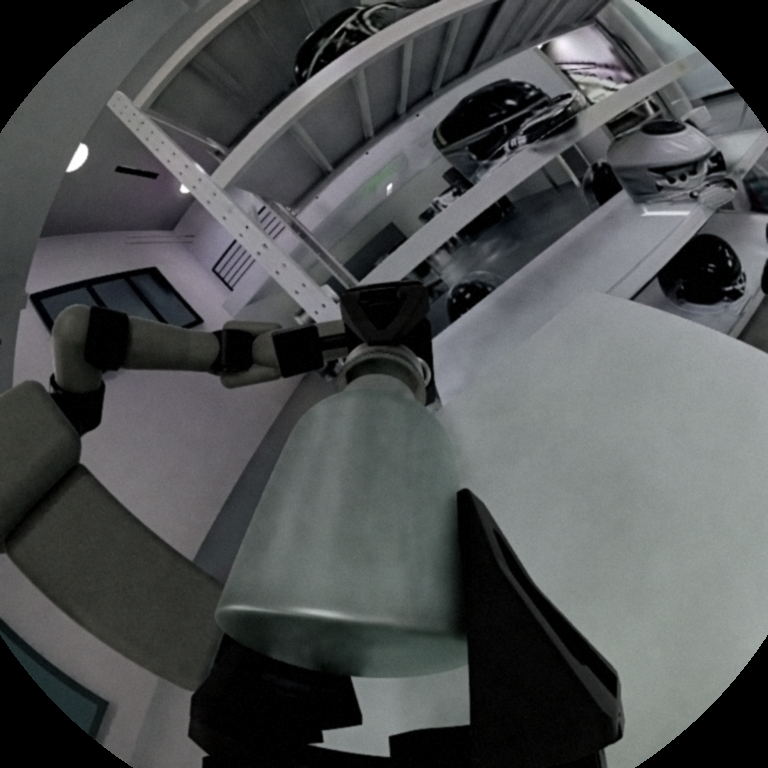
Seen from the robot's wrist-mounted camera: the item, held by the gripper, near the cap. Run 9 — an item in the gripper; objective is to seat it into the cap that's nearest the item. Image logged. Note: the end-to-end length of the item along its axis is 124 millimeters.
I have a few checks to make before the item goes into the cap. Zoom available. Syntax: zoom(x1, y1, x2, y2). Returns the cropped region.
zoom(170, 338, 600, 768)
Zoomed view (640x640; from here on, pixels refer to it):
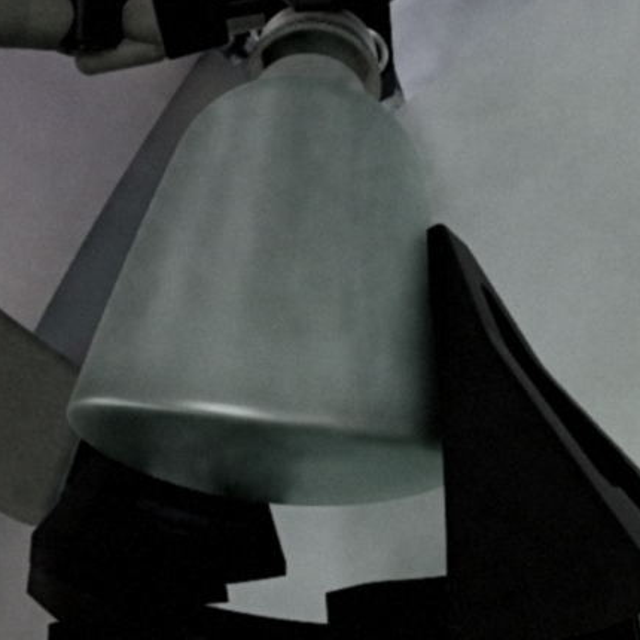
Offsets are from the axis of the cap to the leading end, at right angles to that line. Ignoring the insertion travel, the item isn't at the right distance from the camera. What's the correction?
Bring it closer to the camera.
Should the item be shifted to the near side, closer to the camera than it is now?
Yes
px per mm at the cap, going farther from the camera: 2.4
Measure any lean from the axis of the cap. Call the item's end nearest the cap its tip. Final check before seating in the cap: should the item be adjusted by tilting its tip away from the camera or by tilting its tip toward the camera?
It should be adjusted by tilting its tip 3.6° away from the camera.
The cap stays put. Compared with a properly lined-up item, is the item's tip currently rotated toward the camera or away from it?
The tip is rotated 3.6° toward the camera.
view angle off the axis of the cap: 27.2°
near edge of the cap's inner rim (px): (320, 28)
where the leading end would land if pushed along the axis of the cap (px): (310, 96)
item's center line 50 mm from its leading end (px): (297, 203)
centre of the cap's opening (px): (312, 88)
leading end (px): (309, 105)
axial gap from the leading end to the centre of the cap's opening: 0.007 m
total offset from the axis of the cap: 0.003 m
